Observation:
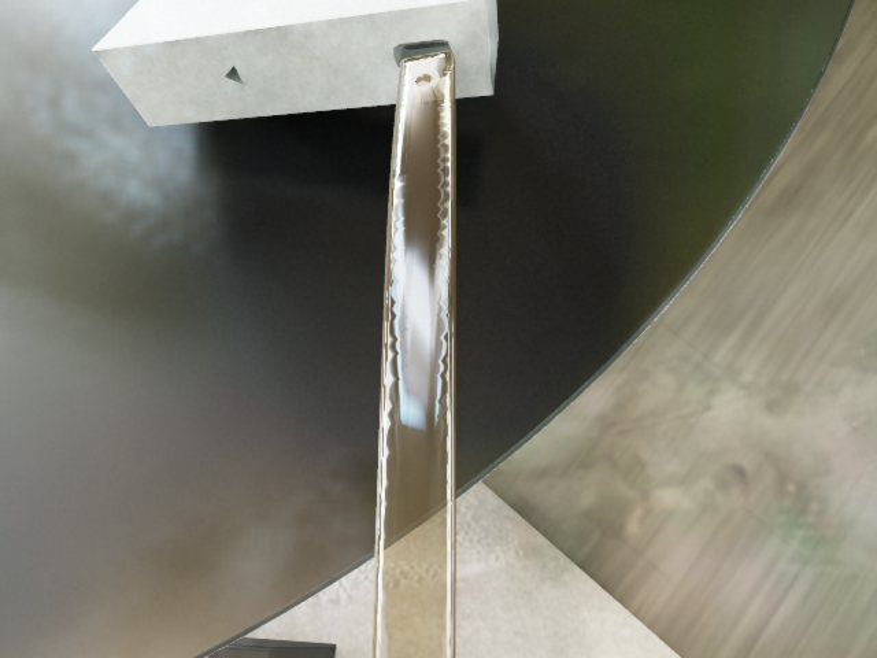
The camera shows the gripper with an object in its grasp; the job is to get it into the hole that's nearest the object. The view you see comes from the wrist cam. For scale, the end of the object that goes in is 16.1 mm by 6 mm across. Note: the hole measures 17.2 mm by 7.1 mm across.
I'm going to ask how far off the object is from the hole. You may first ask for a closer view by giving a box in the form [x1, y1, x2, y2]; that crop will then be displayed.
[330, 0, 550, 220]
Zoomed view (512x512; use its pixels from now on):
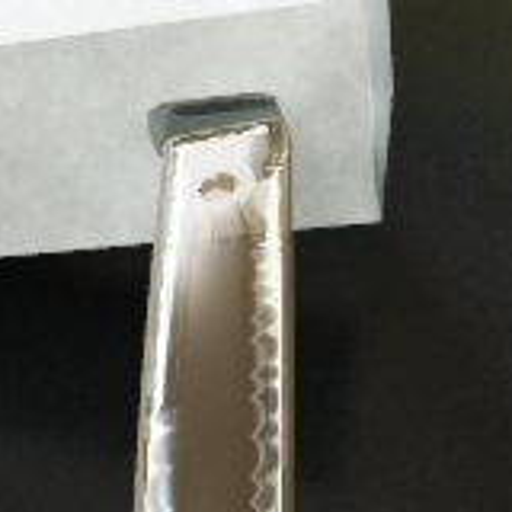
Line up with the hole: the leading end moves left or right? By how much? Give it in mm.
Left, 1.8 mm
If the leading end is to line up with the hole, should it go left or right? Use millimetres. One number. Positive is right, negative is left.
-1.8
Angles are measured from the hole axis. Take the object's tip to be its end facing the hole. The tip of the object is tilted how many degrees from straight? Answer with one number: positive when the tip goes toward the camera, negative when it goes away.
+2°
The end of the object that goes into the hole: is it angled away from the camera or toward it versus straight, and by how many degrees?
Toward the camera, 2°
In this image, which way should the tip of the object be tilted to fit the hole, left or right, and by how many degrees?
Right, 7 degrees
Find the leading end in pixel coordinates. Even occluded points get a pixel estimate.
(227, 141)
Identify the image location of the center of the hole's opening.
(215, 127)
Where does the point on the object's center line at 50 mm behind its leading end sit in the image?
(218, 440)
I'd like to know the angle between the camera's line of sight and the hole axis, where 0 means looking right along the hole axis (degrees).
28 degrees
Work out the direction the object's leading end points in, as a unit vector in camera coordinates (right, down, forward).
[0.01, -0.88, 0.47]
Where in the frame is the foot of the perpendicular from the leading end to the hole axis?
(213, 135)
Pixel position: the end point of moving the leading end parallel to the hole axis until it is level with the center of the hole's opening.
(229, 133)
